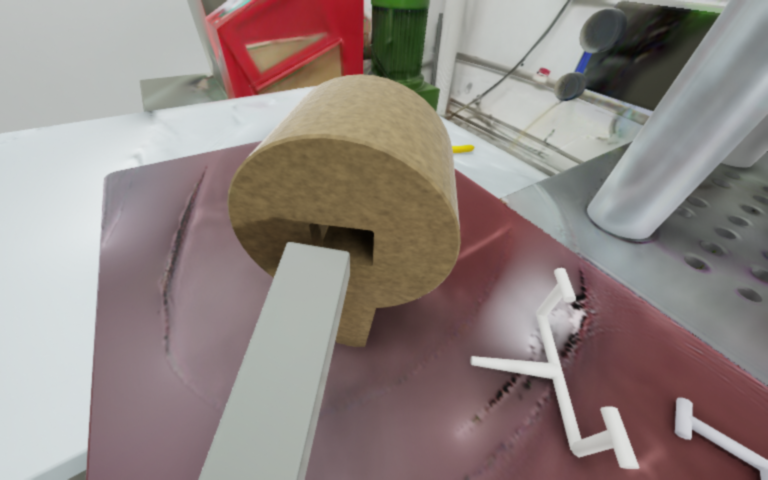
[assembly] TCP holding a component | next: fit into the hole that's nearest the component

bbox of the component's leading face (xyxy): [286, 240, 350, 272]
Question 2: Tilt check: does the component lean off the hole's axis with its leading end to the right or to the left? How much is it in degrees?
3° left
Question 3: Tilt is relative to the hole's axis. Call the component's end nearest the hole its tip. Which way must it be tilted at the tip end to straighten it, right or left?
right
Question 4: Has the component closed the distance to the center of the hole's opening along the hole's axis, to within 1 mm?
no
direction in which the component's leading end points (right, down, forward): [0.14, -0.84, 0.53]
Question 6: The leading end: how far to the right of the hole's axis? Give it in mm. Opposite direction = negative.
-4
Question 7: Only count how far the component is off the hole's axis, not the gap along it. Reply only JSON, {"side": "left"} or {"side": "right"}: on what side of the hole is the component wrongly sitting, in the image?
{"side": "left"}
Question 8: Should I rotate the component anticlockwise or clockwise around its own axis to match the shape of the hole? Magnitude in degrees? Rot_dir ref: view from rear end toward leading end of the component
5° anticlockwise
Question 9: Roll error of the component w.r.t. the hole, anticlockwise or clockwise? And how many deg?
5° clockwise
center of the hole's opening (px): [342, 245]
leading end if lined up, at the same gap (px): [335, 267]
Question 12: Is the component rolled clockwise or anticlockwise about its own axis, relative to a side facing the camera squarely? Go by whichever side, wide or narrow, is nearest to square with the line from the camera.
anticlockwise
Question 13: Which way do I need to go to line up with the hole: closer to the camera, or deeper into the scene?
Deeper into the scene.
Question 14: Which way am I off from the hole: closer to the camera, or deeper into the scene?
Closer to the camera.
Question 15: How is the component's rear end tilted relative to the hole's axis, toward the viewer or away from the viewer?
away
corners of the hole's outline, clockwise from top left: [308, 222], [374, 230], [372, 266], [315, 259]
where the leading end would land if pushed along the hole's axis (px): [329, 235]
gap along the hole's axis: 8 mm
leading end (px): [321, 257]
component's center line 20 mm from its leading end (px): [297, 338]
